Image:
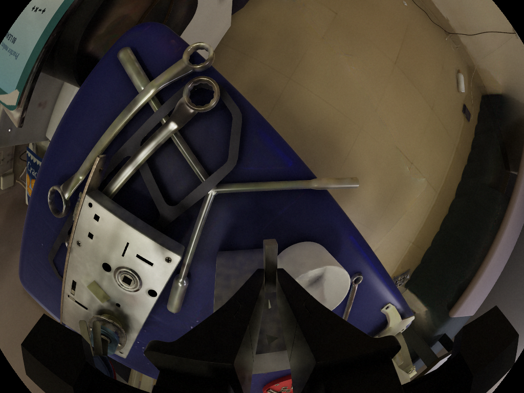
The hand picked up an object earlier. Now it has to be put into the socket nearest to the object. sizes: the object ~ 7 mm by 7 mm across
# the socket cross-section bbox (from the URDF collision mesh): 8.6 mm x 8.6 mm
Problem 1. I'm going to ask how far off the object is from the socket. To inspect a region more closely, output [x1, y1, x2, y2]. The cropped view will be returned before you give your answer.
[210, 220, 310, 320]
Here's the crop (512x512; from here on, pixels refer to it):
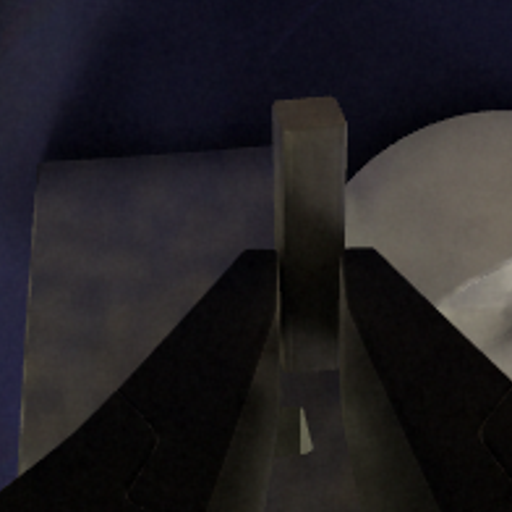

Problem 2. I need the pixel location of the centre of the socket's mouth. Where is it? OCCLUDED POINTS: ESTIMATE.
(274, 432)

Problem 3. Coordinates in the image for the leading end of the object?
(308, 355)

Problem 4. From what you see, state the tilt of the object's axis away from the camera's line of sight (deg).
51

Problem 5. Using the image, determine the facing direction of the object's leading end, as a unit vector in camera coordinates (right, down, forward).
[0.02, 0.97, 0.23]

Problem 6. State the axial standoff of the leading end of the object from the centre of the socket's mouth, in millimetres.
13.8

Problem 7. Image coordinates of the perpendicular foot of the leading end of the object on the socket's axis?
(272, 356)

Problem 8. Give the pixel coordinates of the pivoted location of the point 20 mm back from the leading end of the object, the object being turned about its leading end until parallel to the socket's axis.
(309, 223)

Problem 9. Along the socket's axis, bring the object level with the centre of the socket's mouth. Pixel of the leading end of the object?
(307, 431)

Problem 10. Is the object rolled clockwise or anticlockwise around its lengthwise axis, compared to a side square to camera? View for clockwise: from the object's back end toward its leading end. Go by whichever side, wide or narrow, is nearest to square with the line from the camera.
Anticlockwise

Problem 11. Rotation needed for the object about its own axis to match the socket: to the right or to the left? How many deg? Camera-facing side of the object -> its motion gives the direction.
0°

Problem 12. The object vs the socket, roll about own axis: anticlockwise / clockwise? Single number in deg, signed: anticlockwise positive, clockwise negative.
0

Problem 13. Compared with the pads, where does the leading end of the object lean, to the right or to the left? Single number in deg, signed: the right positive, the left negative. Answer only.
0

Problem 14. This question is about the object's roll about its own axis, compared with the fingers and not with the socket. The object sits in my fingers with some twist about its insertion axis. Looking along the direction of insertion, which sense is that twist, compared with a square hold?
Counterclockwise

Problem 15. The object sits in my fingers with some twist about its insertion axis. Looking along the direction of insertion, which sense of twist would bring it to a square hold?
Clockwise

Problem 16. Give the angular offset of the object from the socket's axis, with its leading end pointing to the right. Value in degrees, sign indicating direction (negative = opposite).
0

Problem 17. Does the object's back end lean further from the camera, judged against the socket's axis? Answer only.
Yes

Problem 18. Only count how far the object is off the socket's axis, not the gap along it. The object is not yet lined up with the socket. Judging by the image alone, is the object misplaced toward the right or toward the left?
Toward the right

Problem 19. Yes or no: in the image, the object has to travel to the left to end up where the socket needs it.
Yes
